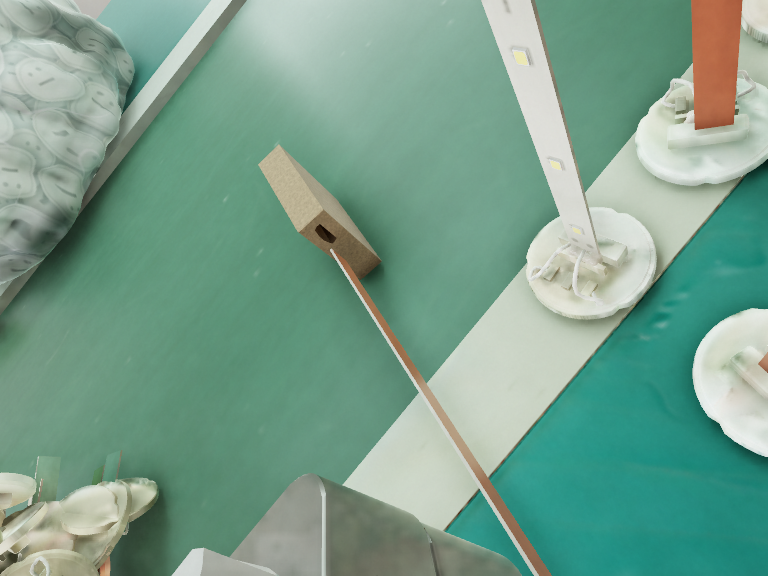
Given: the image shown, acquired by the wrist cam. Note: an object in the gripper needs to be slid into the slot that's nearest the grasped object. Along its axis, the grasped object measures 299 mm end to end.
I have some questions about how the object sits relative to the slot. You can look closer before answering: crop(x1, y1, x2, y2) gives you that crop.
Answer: crop(290, 210, 410, 330)
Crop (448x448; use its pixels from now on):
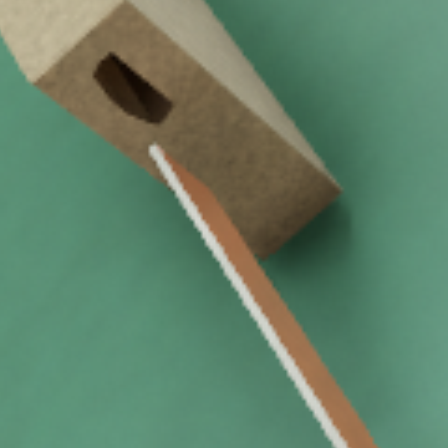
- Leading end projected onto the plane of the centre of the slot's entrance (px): (141, 111)
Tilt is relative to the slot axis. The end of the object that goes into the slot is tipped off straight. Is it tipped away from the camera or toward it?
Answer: away
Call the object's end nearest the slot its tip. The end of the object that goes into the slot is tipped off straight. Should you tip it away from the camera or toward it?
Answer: toward
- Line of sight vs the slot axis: 43°
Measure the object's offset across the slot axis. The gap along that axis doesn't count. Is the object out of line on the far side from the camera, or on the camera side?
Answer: On the far side from the camera, 3 mm.
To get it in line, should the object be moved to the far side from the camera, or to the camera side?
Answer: To the camera side, 3 mm.
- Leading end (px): (179, 169)
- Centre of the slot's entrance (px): (131, 93)
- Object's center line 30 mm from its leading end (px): (287, 349)
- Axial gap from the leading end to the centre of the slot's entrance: 11 mm
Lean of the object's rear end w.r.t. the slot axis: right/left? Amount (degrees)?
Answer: Left, 1°
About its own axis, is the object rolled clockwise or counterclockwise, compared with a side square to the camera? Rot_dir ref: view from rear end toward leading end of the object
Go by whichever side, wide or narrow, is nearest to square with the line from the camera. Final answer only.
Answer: Counterclockwise
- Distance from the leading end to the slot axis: 3 mm
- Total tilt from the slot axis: 5°
